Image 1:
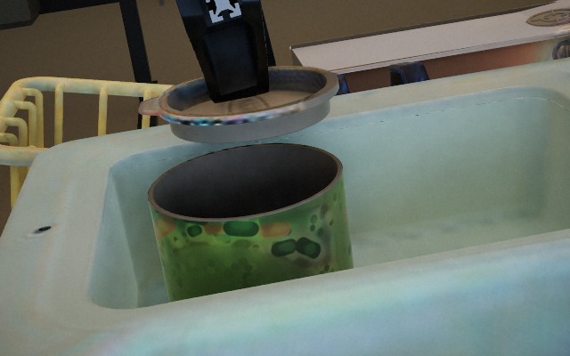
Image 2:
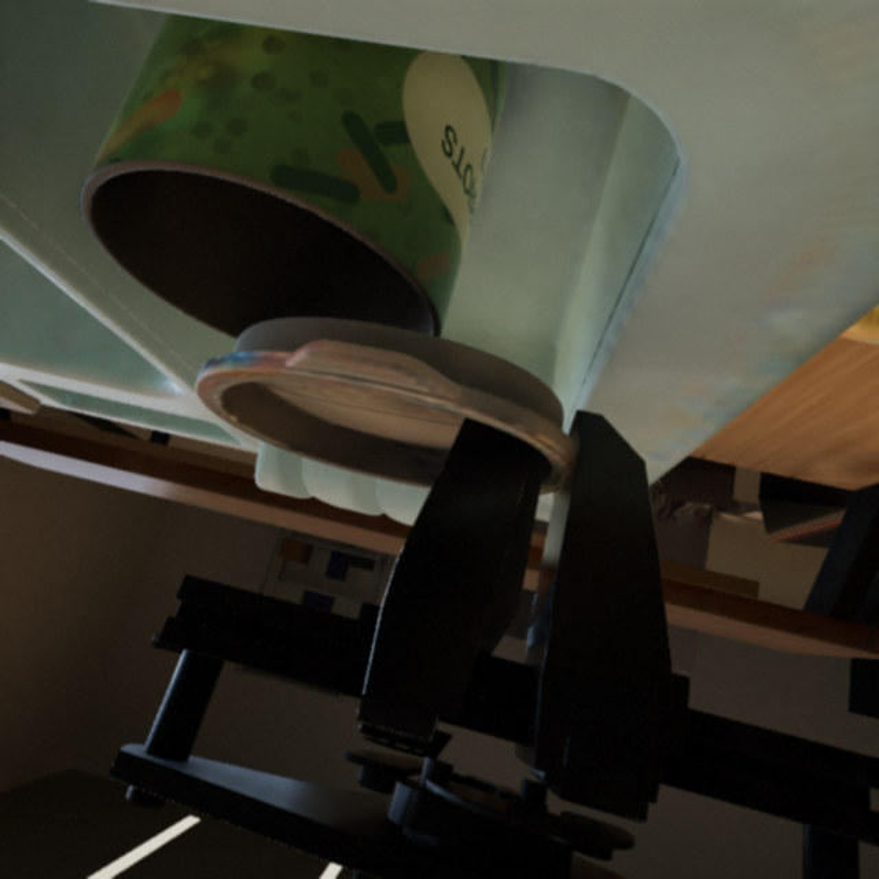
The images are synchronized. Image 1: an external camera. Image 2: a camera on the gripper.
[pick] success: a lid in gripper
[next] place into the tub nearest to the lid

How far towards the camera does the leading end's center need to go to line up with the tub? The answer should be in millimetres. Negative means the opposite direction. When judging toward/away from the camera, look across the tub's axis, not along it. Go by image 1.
26.5
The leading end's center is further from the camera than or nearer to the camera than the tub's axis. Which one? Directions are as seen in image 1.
Further
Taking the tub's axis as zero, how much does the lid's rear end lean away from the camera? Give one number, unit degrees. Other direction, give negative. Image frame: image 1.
2
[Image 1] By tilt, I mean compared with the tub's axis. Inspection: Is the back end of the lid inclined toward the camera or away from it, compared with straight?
The back end is inclined 2° away from the camera.
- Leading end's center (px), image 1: [248, 117]
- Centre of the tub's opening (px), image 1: [244, 177]
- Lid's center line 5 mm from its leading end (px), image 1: [246, 103]
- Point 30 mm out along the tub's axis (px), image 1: [230, 87]
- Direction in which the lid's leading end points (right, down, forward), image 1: [0.12, 0.93, 0.34]
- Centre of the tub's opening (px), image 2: [270, 292]
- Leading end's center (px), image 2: [400, 393]
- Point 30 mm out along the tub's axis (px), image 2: [212, 451]
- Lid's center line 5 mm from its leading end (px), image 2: [393, 419]
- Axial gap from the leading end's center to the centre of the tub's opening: 11.4 mm
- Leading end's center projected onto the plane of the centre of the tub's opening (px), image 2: [416, 335]
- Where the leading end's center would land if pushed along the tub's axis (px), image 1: [253, 148]
